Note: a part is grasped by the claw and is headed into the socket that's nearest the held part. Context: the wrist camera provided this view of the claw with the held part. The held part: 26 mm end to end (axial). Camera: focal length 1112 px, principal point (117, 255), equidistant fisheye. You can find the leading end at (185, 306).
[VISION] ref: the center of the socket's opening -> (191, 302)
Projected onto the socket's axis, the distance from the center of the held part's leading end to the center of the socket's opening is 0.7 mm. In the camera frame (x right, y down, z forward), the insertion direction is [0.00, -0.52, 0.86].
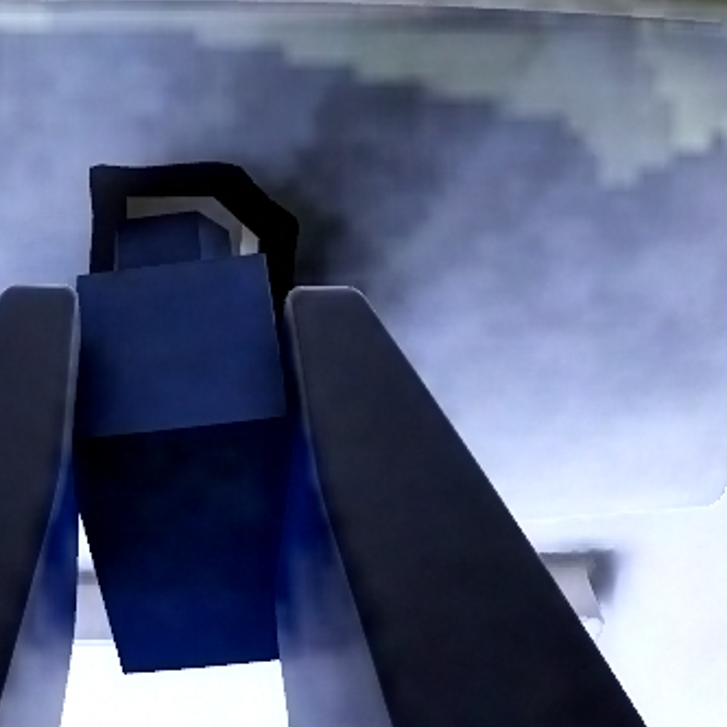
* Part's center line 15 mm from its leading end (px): (191, 437)
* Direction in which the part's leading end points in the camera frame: [0.02, -0.54, 0.84]
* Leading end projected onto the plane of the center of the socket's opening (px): (184, 301)
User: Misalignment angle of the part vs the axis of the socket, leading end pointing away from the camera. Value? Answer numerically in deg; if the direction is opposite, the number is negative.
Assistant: -1
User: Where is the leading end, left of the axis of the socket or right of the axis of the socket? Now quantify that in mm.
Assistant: 0.5 mm left
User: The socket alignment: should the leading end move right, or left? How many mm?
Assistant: 0.5 mm right
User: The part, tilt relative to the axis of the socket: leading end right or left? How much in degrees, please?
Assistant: 1° right
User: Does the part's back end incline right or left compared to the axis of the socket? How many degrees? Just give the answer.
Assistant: 1° left
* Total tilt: 2°
